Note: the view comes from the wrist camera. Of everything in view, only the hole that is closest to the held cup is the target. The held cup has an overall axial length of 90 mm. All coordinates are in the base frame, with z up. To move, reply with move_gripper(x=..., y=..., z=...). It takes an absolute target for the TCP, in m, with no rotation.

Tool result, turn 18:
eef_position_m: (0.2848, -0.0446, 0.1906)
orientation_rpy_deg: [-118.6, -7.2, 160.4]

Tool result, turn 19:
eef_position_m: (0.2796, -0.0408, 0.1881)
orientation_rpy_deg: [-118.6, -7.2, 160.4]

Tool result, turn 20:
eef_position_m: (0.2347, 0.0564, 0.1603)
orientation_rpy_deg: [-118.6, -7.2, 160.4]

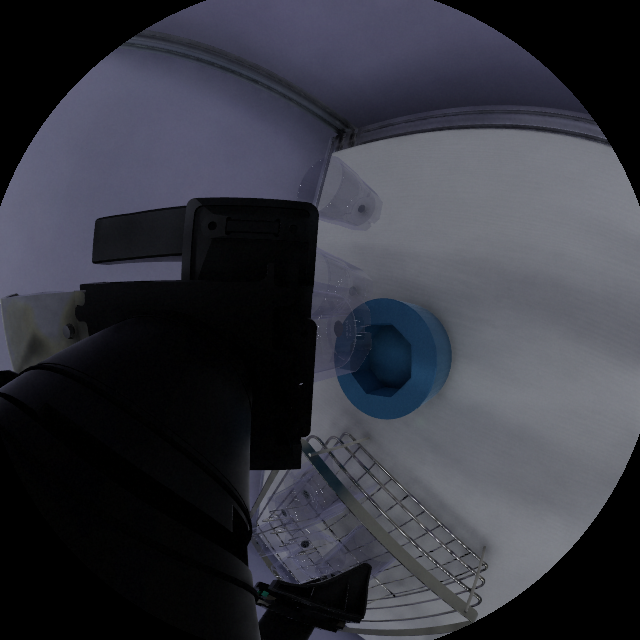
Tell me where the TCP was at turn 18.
(0.2848, -0.0446, 0.1906)
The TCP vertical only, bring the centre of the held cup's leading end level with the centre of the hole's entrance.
move_gripper(x=0.2347, y=0.0564, z=0.1016)
